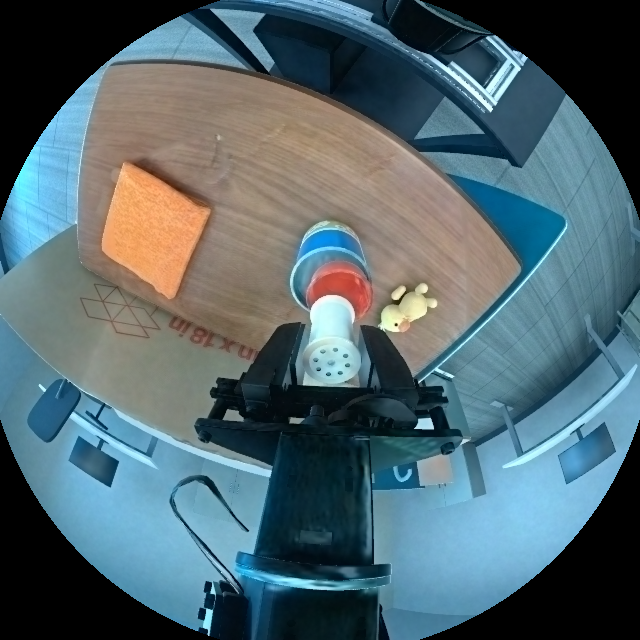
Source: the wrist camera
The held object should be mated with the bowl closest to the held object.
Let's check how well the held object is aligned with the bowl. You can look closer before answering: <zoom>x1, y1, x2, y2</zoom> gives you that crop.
<zoom>200, 250, 400, 450</zoom>
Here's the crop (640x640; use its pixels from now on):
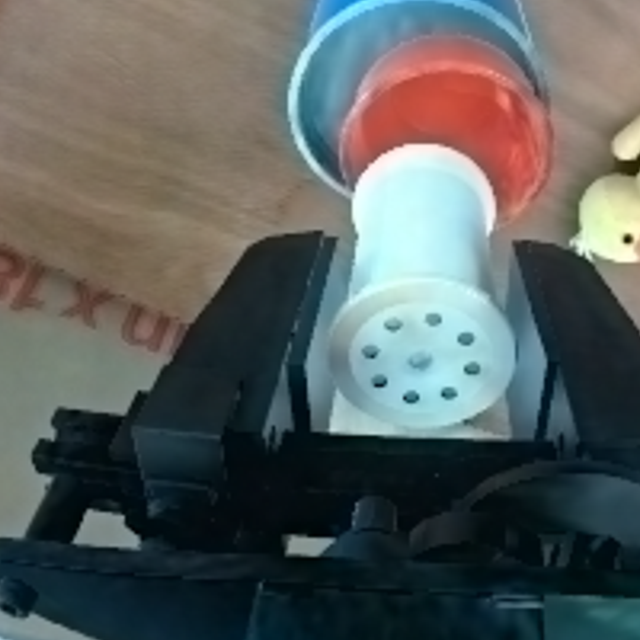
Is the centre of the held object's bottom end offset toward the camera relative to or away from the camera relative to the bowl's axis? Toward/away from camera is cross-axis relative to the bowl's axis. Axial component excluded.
away
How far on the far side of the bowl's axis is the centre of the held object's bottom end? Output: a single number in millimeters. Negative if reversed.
4.1
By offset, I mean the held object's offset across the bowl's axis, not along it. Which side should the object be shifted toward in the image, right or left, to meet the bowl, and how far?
Right, 5.3 mm
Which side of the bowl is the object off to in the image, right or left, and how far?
Left, 5.3 mm
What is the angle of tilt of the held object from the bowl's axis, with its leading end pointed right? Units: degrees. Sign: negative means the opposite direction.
0.3
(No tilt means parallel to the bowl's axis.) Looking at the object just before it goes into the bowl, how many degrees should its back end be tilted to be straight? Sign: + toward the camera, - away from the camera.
-10.9°
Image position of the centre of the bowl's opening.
(447, 159)
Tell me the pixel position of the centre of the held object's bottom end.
(424, 208)
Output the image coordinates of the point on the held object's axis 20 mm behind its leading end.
(423, 259)
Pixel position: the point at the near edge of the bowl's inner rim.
(445, 71)
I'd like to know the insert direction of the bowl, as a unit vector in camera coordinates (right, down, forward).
[0.04, -0.64, 0.77]
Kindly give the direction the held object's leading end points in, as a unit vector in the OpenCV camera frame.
[0.05, -0.48, 0.87]
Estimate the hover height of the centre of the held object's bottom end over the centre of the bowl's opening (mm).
11.7 mm
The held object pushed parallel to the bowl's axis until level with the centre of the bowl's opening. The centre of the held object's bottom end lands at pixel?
(423, 175)
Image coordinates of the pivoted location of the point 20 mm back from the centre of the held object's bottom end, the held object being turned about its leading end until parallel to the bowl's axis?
(424, 275)
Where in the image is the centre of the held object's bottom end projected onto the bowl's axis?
(449, 192)
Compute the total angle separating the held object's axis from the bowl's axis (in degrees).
10.9 degrees
